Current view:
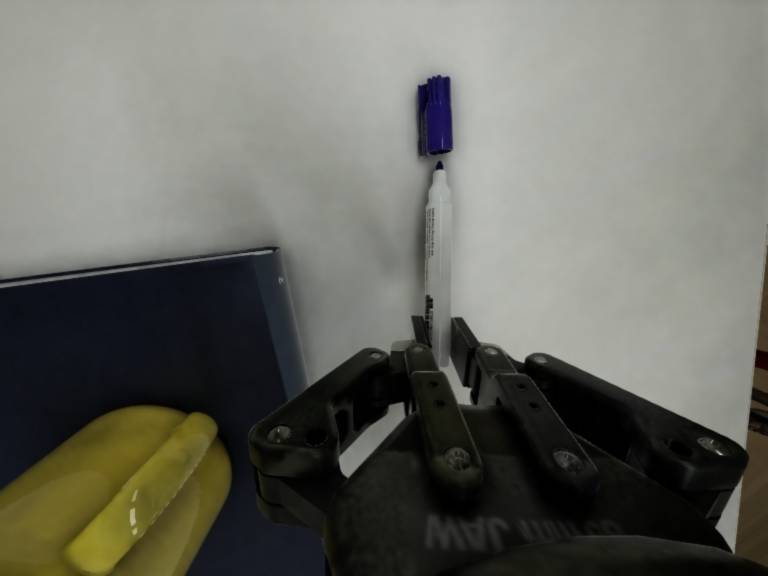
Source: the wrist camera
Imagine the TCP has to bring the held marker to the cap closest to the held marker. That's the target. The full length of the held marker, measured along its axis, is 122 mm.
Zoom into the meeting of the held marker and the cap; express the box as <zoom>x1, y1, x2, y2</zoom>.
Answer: <zoom>390, 120, 490, 220</zoom>
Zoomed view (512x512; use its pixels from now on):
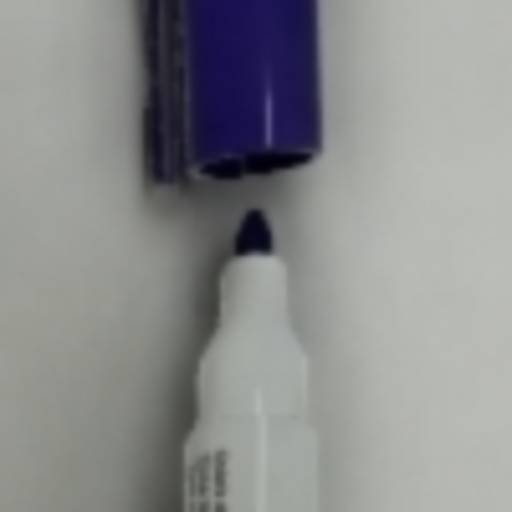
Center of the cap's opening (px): (255, 164)
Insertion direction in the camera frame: [-0.09, -0.97, -0.24]
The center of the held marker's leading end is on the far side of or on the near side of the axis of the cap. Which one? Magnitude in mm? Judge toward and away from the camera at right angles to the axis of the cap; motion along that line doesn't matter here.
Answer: Can't tell exactly from this view: probably between 5.0 mm to the near side and 8.0 mm to the far side. A closer look or another angle would help.
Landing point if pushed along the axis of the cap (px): (252, 165)
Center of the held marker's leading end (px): (254, 210)
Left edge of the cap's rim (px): (198, 172)
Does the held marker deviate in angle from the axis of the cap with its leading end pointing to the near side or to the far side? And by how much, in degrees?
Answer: Far side, 22.0°
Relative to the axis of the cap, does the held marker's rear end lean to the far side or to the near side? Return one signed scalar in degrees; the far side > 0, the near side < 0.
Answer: -22.0
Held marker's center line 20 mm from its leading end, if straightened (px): (261, 386)
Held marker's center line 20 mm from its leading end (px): (252, 370)
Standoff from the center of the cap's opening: 5.0 mm
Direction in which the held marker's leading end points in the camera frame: [0.04, -0.99, 0.12]
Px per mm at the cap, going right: 8.7
